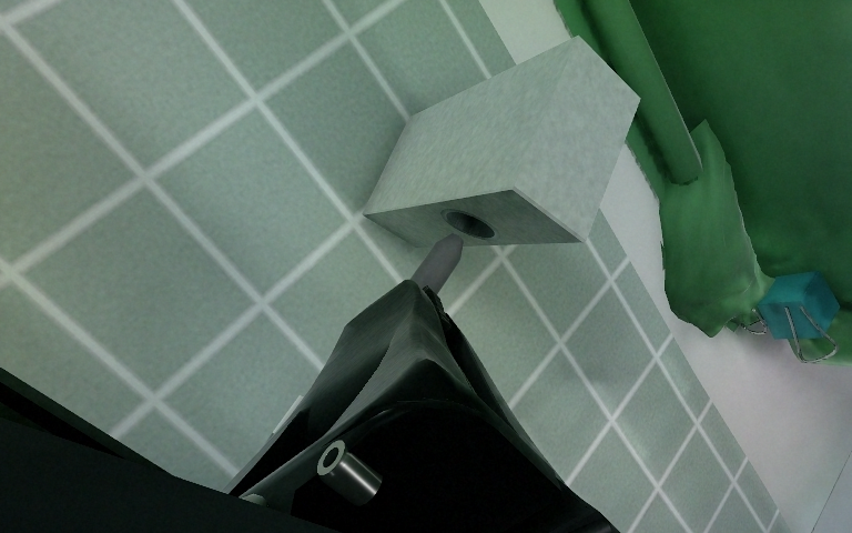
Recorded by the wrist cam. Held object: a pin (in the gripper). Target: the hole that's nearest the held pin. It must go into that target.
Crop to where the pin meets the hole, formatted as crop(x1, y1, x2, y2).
crop(400, 180, 550, 330)
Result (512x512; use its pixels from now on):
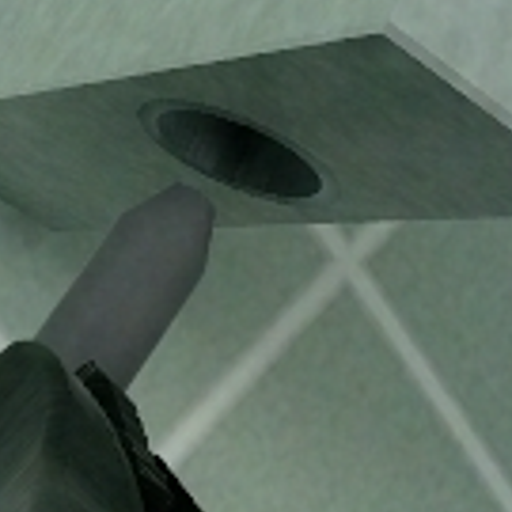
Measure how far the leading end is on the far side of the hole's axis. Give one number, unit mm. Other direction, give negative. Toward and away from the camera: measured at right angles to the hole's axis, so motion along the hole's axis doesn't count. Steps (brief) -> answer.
Leading end at (193, 199), hole at (238, 154)
Gap along the axis ≈ 4.2 mm
Pushed straight in, it lands at (214, 152)
Its miss has a component of 7.1 px farther from the camera
Scale that way ≈ 4.06 px/mm
Offset = 7.1 / 4.06 = 1.7 mm
Answer: 1.7
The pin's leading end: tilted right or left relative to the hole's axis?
right
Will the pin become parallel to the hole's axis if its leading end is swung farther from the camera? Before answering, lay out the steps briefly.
If it were straight, the pin would be seen about 73° from end-on
It's seen about 63° from end-on
Its tail end leans 73 - 63 = 10° closer to the camera, so its leading end points farther from the camera
Answer: no
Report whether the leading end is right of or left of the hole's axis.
left
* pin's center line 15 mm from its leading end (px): (91, 346)
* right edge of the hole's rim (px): (320, 190)
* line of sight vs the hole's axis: 72 degrees
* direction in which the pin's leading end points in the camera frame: [0.53, -0.76, 0.38]
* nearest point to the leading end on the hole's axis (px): (217, 202)
